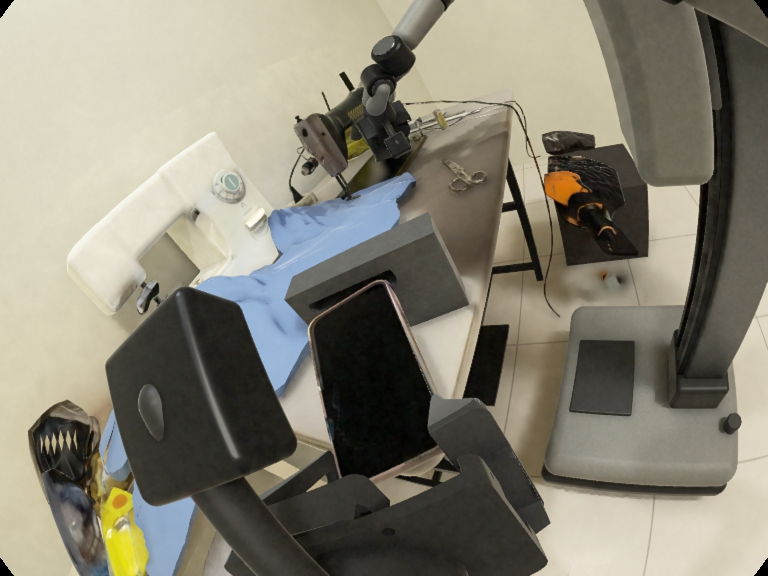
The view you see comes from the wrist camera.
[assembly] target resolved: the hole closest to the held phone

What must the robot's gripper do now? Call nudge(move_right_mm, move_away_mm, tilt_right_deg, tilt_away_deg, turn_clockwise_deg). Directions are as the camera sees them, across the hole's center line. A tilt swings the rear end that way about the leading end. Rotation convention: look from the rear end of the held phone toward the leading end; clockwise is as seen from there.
nudge(2.8, -0.9, -15, 3, 0)
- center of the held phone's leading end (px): (346, 302)
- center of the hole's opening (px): (351, 294)
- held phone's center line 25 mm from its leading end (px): (352, 322)
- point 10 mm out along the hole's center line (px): (350, 301)
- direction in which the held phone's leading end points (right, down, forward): [-0.26, -0.60, 0.76]
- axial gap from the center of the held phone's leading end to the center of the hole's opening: 9.8 mm
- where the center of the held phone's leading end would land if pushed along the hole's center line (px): (347, 294)
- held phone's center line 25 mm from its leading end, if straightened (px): (343, 322)
